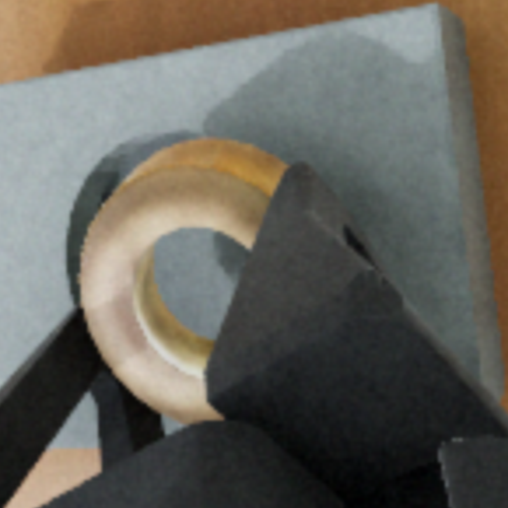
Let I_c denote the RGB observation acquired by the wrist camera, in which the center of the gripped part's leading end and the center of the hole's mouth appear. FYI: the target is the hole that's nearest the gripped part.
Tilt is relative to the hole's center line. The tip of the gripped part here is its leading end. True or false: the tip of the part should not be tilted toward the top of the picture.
True
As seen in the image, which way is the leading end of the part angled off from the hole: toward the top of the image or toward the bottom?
top
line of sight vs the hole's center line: 24.7°
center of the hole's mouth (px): (172, 264)
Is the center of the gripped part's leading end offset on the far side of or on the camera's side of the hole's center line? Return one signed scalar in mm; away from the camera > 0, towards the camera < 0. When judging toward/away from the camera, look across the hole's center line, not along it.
-13.1
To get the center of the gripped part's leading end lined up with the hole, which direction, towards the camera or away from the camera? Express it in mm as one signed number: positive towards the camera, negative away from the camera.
-13.1
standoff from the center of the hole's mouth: 10.7 mm
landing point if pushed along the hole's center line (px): (241, 263)
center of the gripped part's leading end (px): (220, 271)
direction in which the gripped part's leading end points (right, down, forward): [0.18, -0.37, 0.91]
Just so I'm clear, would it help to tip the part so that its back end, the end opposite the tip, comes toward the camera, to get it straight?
No
